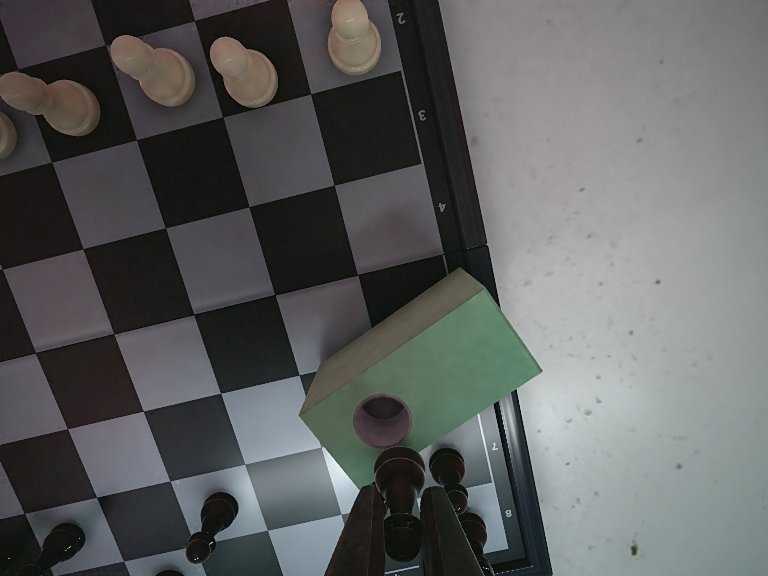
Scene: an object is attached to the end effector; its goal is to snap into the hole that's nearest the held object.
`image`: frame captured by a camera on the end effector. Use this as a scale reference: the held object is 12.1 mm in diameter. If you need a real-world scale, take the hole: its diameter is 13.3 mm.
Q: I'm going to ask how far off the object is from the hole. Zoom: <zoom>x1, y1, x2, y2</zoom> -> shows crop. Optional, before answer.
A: <zoom>270, 356, 490, 576</zoom>
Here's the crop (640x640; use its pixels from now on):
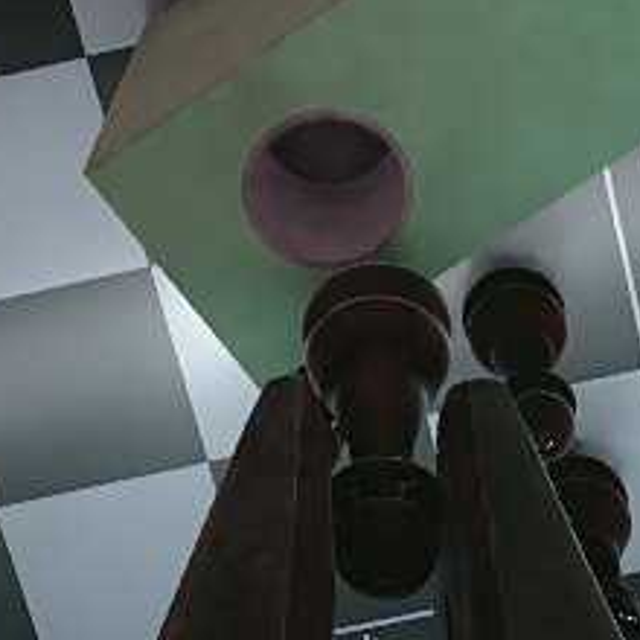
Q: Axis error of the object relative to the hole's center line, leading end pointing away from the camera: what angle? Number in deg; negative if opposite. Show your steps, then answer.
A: If it were straight, the object would be seen about 33° from end-on
It's seen about 45° from end-on
Its tail end leans 45 - 33 = 12° away from the camera, so its leading end points towards the camera
=> -12
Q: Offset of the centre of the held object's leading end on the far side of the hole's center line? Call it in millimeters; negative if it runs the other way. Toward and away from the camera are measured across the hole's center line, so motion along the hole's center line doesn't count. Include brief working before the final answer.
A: Leading end at (376, 317), hole at (327, 190)
Gap along the axis ≈ 5.6 mm
Pushed straight in, it lands at (374, 279)
Its miss has a component of 89.7 px away from the camera
Scale that way ≈ 10.75 px/mm
Offset = 89.7 / 10.75 = 8.3 mm
=> 8.3
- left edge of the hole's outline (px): (249, 191)
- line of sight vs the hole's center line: 28°
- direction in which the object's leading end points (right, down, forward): [0.00, -0.39, 0.92]
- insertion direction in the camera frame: [0.00, -0.18, 0.98]
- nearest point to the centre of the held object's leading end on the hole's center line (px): (327, 224)
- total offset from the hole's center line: 9.2 mm
